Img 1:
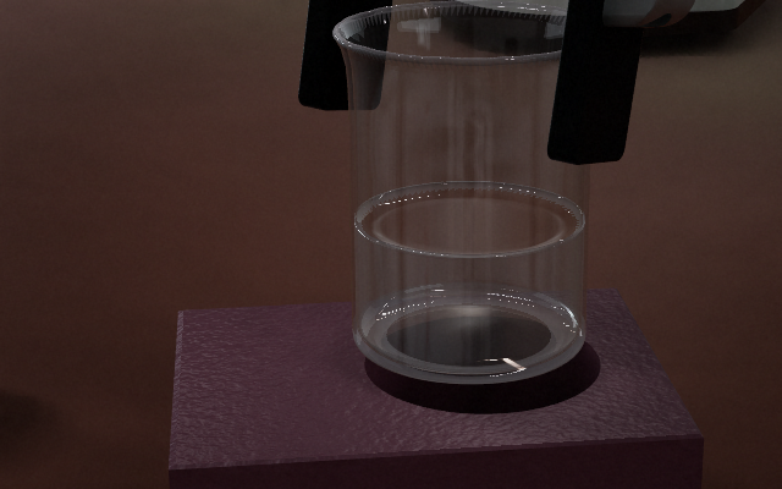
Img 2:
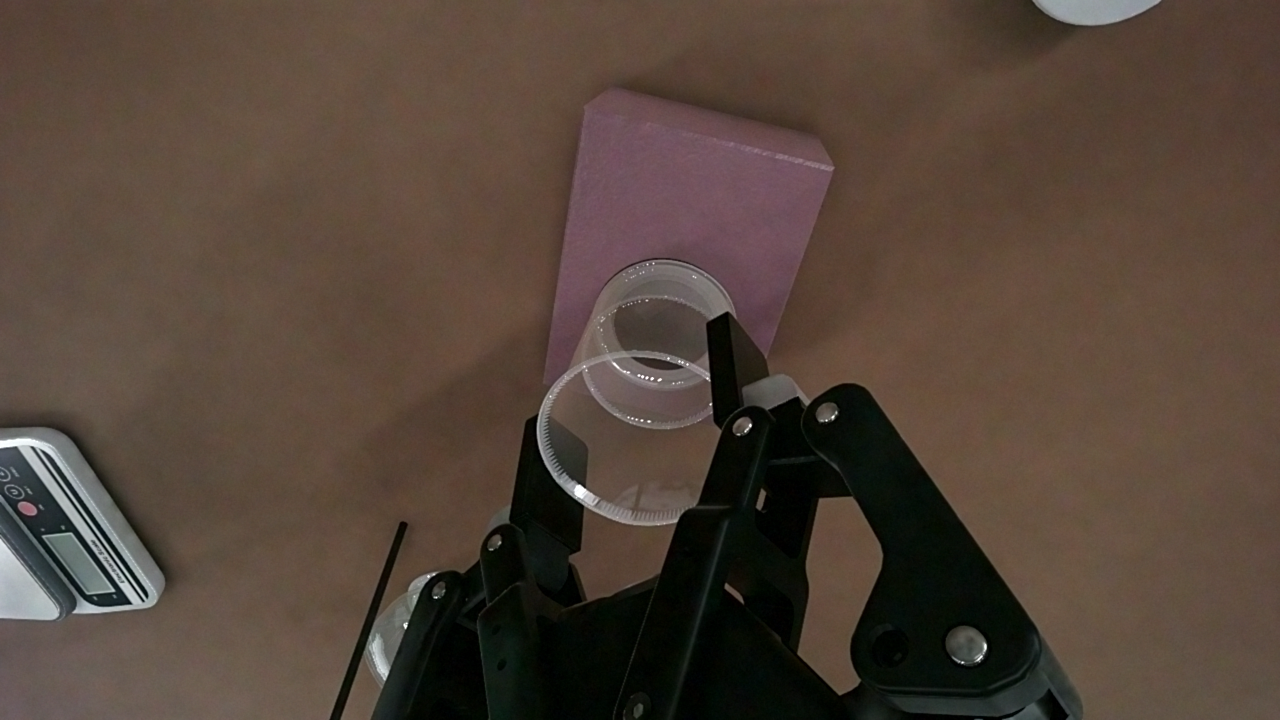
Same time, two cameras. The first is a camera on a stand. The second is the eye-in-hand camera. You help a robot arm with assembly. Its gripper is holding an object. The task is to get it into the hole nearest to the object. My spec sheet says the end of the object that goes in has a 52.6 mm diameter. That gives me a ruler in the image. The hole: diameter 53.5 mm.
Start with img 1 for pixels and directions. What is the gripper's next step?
Move the object 3 mm to the right. Then push it straight in.
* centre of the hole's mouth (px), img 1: (482, 362)
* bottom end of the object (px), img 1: (468, 341)
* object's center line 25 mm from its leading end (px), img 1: (469, 236)
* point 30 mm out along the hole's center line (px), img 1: (482, 237)
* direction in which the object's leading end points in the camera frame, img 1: [0.01, 0.94, 0.33]
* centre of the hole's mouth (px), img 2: (663, 325)
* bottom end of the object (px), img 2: (664, 324)
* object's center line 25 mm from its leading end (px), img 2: (658, 358)
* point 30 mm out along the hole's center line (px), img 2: (654, 364)
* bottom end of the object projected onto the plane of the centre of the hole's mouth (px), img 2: (666, 318)
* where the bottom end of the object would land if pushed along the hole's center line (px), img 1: (468, 362)
